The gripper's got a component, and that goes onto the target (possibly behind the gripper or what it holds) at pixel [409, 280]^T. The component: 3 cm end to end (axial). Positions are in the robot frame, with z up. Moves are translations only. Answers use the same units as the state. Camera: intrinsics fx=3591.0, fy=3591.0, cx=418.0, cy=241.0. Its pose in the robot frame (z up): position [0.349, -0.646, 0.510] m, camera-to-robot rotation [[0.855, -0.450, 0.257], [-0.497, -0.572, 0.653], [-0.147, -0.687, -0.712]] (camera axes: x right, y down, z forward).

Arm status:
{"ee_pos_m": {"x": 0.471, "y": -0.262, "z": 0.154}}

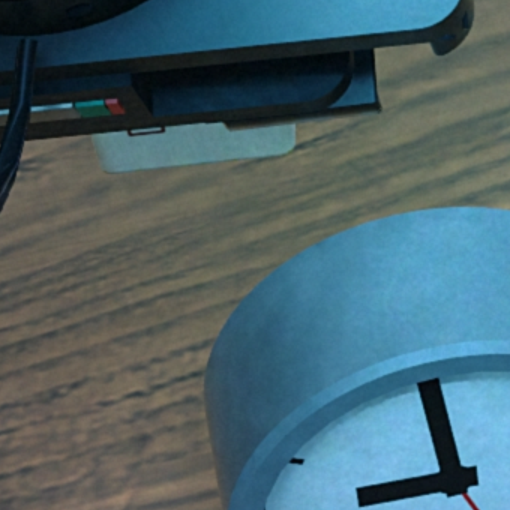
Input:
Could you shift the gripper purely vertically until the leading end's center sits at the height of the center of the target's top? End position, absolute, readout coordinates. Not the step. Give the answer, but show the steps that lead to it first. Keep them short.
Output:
Now at {"x": 0.471, "y": -0.262, "z": 0.154}
Move by {"x": 0.000, "y": 0.000, "z": -0.041}
x: 0.471 + 0.000 = 0.471
y: -0.262 + 0.000 = -0.262
z: 0.154 - 0.041 = 0.113
=> {"x": 0.471, "y": -0.262, "z": 0.113}
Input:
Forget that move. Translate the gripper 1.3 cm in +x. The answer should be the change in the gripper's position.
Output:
{"x": 0.013, "y": 0.000, "z": 0.000}
